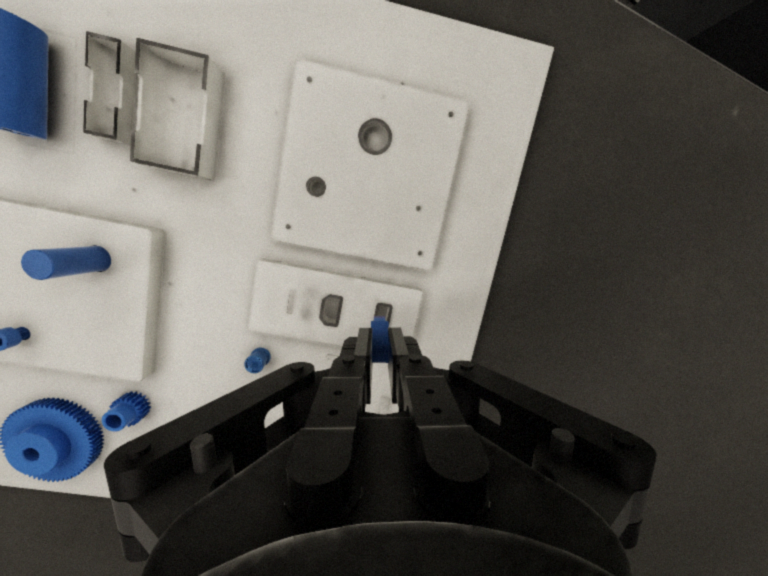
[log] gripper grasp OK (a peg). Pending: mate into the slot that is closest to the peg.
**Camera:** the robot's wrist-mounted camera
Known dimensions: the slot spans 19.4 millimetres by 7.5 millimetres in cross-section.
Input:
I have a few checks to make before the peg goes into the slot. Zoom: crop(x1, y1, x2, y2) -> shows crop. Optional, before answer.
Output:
crop(320, 270, 420, 370)
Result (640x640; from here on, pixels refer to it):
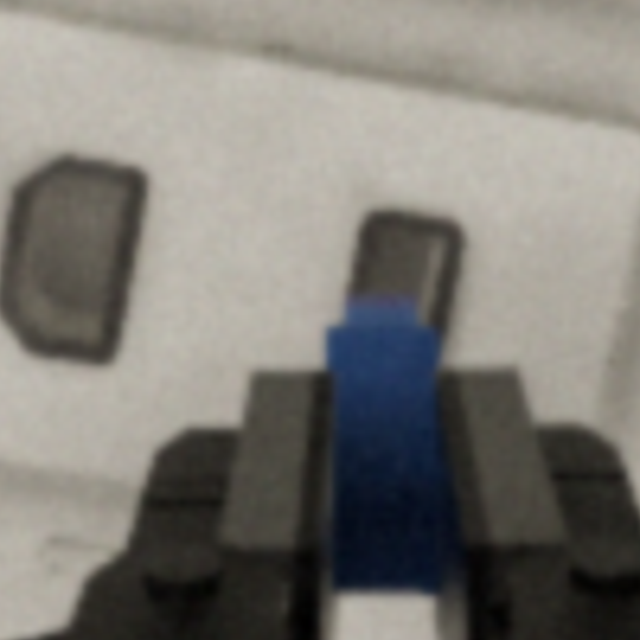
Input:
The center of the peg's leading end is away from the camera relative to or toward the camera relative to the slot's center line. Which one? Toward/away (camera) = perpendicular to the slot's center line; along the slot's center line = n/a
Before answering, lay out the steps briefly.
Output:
Leading end at (380, 387), slot at (396, 316)
Gap along the axis ≈ 40.3 mm
Pushed straight in, it lands at (365, 270)
Its miss has a component of 50.3 px toward the camera
Scale that way ≈ 8.68 px/mm
Offset = 50.3 / 8.68 = 5.8 mm
=> Toward
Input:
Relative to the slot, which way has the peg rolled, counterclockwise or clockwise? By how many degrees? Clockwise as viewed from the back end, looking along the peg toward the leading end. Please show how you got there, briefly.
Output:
Across its leading end, its midline runs from (344, 387) to (415, 387)
Matched to the slot, that would run from (345, 381) to (415, 393)
So it's rolled about 11° counterclockwise
=> 11° counterclockwise
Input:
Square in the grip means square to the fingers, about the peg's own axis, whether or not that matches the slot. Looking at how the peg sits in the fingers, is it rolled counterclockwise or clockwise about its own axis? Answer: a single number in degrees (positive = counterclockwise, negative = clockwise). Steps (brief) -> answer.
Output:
Across its leading end, its midline runs from (344, 387) to (415, 387)
Square in the fingers, that would run from (344, 387) to (415, 387)
So it's rolled about 0°
=> 0
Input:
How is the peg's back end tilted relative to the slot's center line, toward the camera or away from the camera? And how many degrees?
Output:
7° away
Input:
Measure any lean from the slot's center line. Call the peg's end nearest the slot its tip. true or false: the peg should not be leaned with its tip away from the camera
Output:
false
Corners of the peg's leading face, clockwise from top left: (344, 295), (417, 295), (414, 476), (344, 477)
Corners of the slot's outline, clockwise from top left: (380, 227), (446, 239), (411, 403), (346, 392)
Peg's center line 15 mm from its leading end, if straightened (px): (387, 445)
